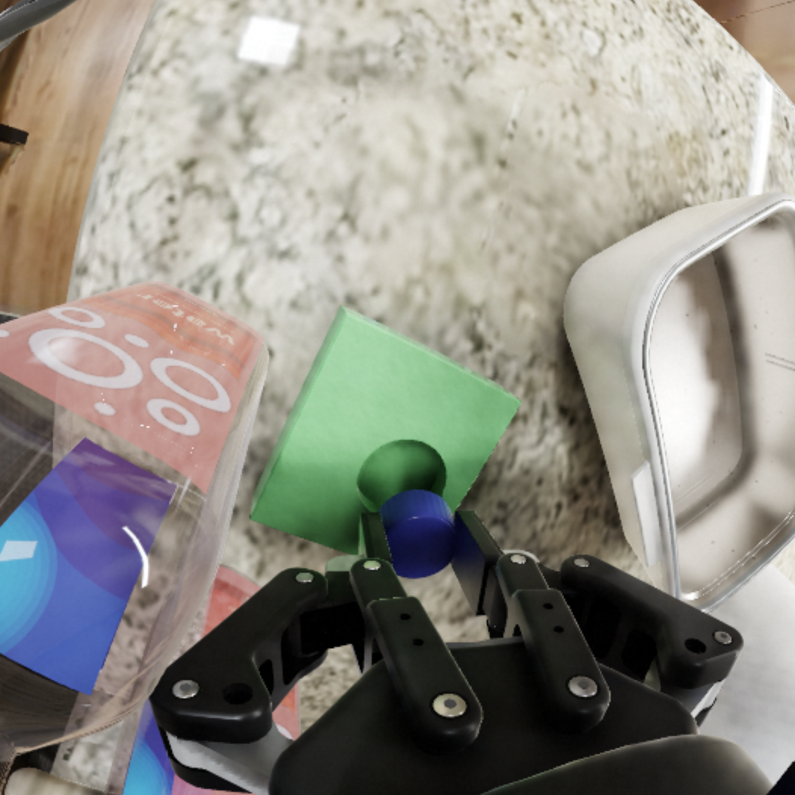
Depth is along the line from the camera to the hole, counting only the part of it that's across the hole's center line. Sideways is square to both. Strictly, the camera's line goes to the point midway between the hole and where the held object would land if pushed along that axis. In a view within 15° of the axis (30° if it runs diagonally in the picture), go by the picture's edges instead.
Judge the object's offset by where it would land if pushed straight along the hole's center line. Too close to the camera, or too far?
Too far.
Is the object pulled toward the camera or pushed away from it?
pushed
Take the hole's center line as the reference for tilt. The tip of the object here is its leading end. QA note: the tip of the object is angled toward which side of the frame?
Right
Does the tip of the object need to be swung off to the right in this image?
No.
